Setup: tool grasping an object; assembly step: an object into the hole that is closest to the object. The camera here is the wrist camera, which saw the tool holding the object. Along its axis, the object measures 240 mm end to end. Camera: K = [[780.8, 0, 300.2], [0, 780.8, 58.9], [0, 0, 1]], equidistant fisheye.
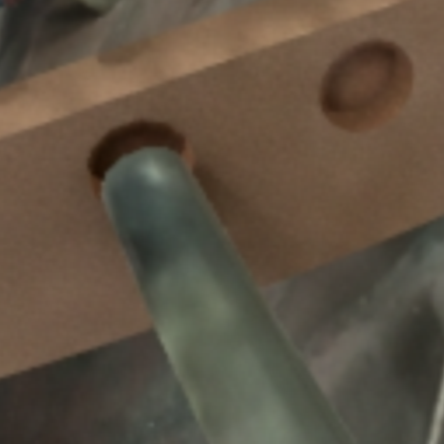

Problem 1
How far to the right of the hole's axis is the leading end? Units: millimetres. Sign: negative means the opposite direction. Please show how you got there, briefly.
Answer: Leading end at (144, 180), hole at (140, 168)
Gap along the axis ≈ 6.3 mm
Pushed straight in, it lands at (140, 168)
Its miss has a component of 0.2 px left
Scale that way ≈ 3.26 px/mm
Offset = 0.2 / 3.26 = 0.1 mm
Final answer: -0.1
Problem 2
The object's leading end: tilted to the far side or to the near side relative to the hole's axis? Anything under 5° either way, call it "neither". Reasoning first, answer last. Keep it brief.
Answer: Leading end at (144, 180)
50 mm back along its center line: (202, 307)
If it were straight, that would be at (178, 290)
The difference has a component of 26.0 px to the far side
At about 2.84 px/mm, that's 26.0 / 2.84 = 9.2 mm
Its tail end leans asin(9.2 / 50) = 11° that way, so its leading end points to the near side
Final answer: near side
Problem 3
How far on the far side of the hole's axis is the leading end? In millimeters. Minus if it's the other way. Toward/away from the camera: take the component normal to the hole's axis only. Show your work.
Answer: Leading end at (144, 180), hole at (140, 168)
Gap along the axis ≈ 6.3 mm
Pushed straight in, it lands at (140, 168)
Its miss has a component of 0.5 px to the far side
Scale that way ≈ 2.73 px/mm
Offset = 0.5 / 2.73 = 0.2 mm
Final answer: 0.2
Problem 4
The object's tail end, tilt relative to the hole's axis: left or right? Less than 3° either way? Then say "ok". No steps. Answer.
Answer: right
